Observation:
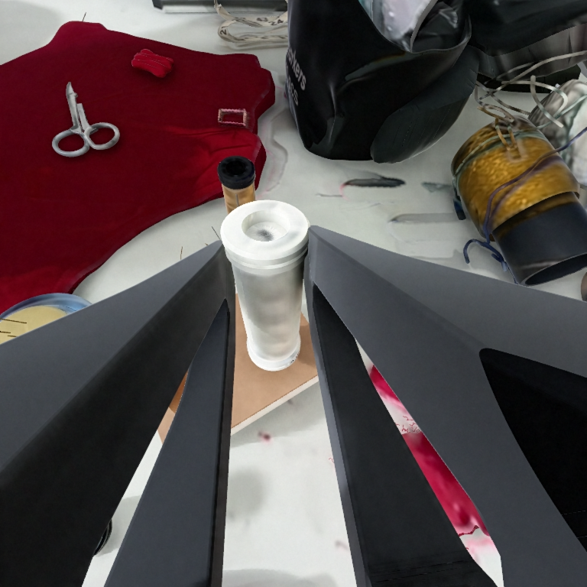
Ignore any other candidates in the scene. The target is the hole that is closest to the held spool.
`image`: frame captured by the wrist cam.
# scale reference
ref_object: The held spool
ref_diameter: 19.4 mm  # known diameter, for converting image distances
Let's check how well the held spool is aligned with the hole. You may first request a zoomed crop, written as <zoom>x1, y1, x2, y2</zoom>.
<zoom>170, 160, 480, 470</zoom>
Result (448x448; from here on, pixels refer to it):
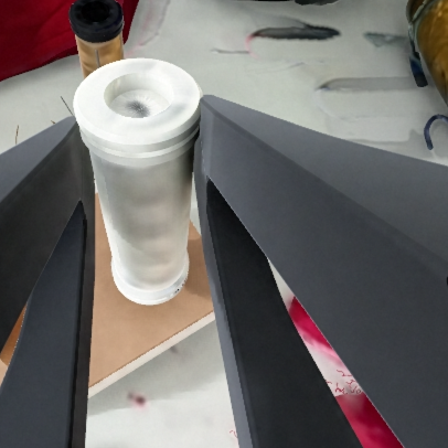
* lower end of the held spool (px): [150, 270]
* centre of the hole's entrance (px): [150, 264]
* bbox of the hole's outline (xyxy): [111, 227, 188, 304]
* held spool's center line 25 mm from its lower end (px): [147, 215]
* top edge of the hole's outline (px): [151, 227]
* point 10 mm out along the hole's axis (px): [150, 254]
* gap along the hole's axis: 1.30 cm
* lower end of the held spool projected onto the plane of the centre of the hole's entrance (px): [150, 281]

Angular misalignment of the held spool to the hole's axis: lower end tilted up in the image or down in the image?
down

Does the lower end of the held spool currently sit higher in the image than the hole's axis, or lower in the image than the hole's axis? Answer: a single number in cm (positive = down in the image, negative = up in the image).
0.51

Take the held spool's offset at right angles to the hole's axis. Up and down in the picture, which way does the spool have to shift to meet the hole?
Up
